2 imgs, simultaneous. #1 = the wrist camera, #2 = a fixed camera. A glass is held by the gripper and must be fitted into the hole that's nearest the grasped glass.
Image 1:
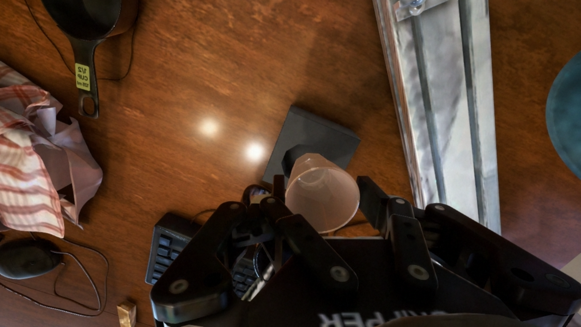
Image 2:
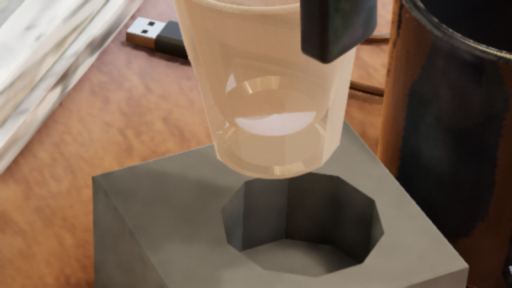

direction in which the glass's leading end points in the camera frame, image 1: [-0.05, -0.35, 0.94]
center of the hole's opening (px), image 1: (303, 165)
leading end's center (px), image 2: (275, 143)
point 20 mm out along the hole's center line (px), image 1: (303, 172)

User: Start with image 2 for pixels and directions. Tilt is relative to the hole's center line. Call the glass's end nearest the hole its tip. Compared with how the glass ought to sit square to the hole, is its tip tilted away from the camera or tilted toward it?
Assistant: Toward it

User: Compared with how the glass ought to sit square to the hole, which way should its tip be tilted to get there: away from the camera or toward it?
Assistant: Away from the camera
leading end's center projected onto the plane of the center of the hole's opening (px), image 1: (309, 159)

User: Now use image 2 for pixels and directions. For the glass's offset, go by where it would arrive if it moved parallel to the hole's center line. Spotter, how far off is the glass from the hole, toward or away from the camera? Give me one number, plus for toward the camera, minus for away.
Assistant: +1.0 mm

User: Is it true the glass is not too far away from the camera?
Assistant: Yes
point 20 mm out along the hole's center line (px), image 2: (306, 167)

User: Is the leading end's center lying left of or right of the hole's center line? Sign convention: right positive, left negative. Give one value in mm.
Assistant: -9.0

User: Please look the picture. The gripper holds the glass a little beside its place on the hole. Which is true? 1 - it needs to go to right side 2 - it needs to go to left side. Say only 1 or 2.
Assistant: 1
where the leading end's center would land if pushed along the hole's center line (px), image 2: (271, 221)
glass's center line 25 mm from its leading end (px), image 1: (314, 181)
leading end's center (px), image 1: (310, 170)
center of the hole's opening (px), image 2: (302, 221)
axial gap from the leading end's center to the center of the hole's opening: 28.7 mm

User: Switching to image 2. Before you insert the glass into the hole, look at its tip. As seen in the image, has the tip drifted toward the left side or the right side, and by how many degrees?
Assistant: The right side, 5 degrees
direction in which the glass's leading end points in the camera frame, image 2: [0.04, 0.81, 0.58]

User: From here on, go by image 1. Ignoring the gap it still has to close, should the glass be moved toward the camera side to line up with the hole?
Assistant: No

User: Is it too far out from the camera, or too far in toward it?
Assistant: Too far in toward the camera, 5.8 mm.
